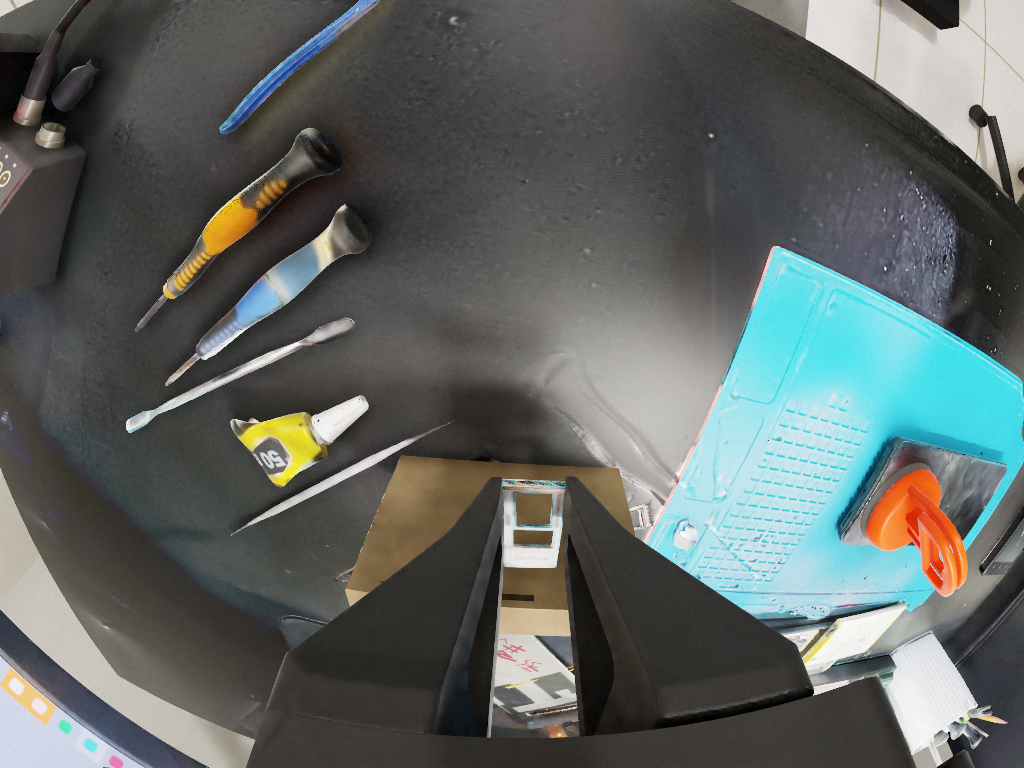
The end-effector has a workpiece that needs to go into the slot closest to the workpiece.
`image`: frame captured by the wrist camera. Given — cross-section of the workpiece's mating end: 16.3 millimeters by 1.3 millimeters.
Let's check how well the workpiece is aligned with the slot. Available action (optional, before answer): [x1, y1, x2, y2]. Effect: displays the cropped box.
[420, 420, 650, 650]
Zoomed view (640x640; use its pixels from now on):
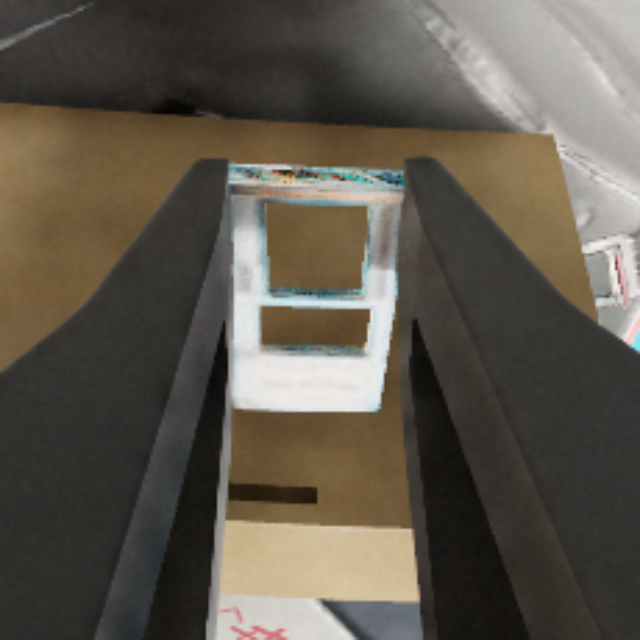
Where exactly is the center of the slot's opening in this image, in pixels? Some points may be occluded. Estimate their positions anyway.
(242, 492)
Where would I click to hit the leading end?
(304, 407)
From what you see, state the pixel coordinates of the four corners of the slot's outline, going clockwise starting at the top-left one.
(168, 478), (317, 487), (317, 504), (166, 495)
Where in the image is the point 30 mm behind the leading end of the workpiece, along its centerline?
(320, 230)
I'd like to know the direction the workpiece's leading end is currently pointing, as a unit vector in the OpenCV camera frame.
[-0.02, 0.82, 0.57]
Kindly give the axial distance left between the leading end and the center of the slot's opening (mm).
17 mm
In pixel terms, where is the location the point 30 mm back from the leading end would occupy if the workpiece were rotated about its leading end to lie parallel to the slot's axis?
(325, 195)
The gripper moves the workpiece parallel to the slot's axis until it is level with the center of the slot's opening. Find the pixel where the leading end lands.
(295, 499)
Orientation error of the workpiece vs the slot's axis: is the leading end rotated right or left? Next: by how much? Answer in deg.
Right, 0.6°
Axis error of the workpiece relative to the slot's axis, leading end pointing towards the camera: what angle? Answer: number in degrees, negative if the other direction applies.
-9.2
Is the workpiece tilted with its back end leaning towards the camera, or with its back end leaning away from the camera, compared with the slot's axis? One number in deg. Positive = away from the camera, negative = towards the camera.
-9.2
